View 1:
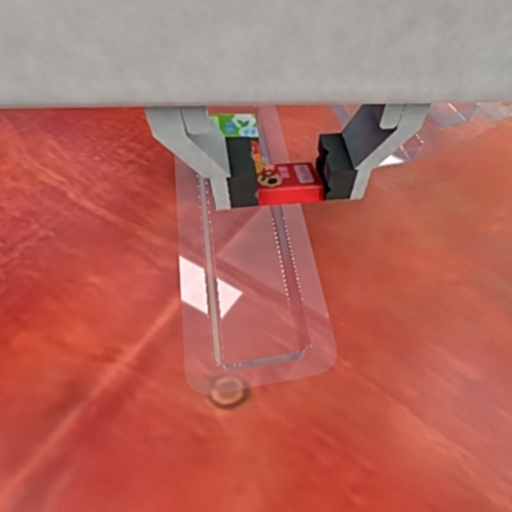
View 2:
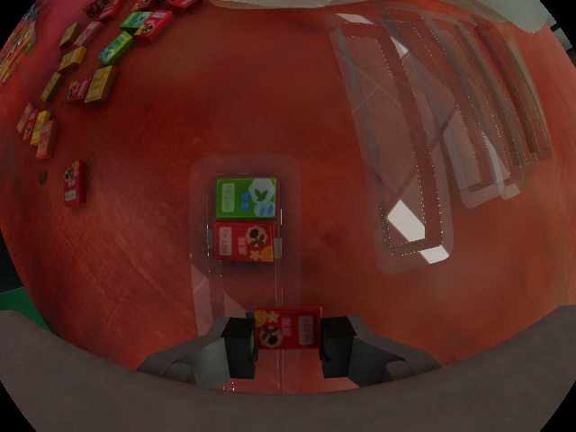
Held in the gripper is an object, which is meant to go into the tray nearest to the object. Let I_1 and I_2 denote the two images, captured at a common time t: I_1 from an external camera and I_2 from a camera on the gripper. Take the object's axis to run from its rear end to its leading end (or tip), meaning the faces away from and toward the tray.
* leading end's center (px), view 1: (288, 190)
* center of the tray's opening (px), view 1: (241, 205)
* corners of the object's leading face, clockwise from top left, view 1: (250, 179), (316, 176), (326, 202), (255, 207)
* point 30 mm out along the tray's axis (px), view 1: (236, 138)
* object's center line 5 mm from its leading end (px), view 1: (288, 179)
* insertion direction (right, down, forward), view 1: [-0.18, 0.51, 0.84]
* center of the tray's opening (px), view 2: (246, 322)
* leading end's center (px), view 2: (289, 326)
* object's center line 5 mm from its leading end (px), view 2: (289, 330)
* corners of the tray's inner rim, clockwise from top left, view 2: (208, 175), (279, 173), (283, 416), (229, 413)
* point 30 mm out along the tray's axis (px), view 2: (233, 363)
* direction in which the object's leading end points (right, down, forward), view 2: [-0.01, 0.17, 0.99]
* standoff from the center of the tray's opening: 5.4 mm
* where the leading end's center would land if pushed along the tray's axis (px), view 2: (289, 320)
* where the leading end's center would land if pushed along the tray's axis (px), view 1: (287, 200)
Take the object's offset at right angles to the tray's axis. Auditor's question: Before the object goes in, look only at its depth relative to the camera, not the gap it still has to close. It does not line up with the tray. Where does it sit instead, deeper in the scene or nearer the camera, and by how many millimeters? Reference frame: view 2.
Nearer the camera, 3.5 mm
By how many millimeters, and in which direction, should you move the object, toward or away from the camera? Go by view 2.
3.5 mm away from the camera
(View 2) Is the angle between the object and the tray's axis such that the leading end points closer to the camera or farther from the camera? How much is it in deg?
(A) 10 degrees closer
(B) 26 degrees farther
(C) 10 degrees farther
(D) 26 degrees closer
C
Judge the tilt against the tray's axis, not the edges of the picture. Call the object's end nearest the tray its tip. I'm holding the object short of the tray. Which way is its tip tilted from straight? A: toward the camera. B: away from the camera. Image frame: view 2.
B
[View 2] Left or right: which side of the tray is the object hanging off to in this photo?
right
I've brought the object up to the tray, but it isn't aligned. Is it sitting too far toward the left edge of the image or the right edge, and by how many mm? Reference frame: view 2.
The right edge, 17.3 mm
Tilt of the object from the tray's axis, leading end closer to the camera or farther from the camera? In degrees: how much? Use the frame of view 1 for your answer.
closer, 10 degrees
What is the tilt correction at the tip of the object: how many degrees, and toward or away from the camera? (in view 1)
10° away from the camera
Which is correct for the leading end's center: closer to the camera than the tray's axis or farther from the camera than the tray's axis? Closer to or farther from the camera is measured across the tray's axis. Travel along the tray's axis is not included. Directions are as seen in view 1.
farther
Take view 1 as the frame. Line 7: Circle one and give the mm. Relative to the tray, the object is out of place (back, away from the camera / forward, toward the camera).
Back, away from the camera, 3.7 mm
